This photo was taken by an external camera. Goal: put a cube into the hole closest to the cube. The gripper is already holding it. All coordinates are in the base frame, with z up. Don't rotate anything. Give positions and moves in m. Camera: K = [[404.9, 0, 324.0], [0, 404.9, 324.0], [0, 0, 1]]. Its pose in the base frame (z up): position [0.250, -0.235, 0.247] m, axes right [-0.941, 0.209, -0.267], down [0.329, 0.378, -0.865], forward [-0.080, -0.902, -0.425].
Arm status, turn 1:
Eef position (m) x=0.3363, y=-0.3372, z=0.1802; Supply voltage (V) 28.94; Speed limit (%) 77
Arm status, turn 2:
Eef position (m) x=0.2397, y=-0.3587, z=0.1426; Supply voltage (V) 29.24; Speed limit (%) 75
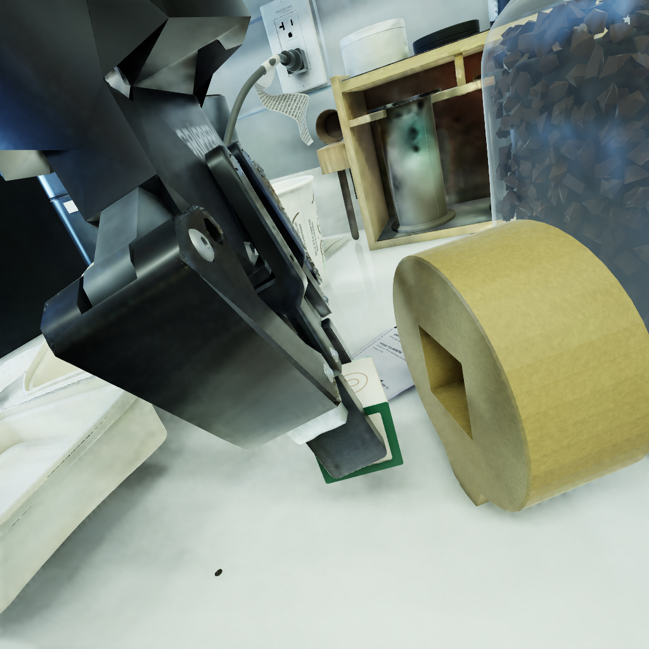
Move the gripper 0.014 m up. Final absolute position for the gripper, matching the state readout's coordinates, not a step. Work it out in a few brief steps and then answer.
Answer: Now at x=0.2397, y=-0.3587, z=0.1426
Move by x=0.0000, y=0.0000, z=0.0140
x: 0.2397 + 0.0000 = 0.2397
y: -0.3587 + 0.0000 = -0.3587
z: 0.1426 + 0.0140 = 0.1566
Answer: x=0.2397, y=-0.3587, z=0.1566
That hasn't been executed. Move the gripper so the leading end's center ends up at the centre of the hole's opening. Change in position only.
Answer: x=-0.0238, y=0.0009, z=0.0035
